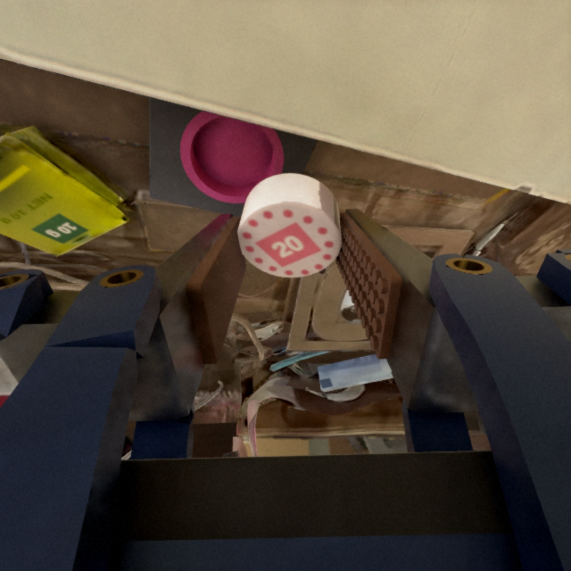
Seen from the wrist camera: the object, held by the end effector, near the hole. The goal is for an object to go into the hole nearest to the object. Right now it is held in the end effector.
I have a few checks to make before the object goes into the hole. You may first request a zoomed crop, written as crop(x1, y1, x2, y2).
crop(150, 30, 440, 320)
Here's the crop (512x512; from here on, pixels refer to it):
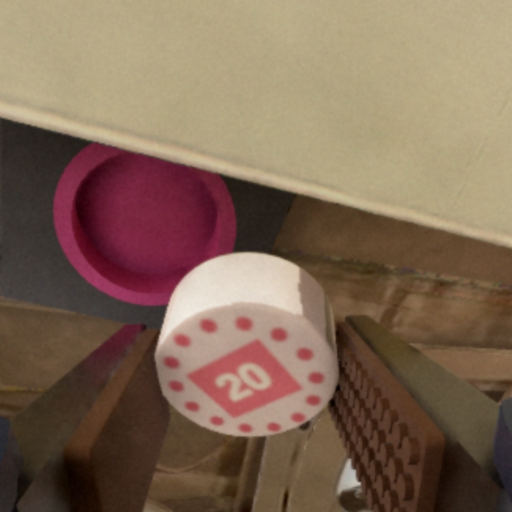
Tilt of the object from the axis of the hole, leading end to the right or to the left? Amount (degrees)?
right, 10 deg
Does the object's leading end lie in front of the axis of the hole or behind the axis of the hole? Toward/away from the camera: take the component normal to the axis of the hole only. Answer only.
behind
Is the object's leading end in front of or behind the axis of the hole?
behind
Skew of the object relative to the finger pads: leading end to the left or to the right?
right
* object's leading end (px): (249, 329)
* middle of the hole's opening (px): (147, 231)
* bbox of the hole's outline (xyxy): [71, 152, 220, 293]
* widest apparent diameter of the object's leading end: 167 px
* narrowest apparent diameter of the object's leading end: 135 px
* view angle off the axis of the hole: 29 deg
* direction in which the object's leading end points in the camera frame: [0.07, -0.79, 0.61]
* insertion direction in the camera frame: [-0.11, -0.80, 0.59]
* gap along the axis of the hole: 37.4 mm
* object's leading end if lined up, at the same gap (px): (147, 329)
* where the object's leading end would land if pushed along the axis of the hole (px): (231, 233)
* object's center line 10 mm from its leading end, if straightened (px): (255, 362)
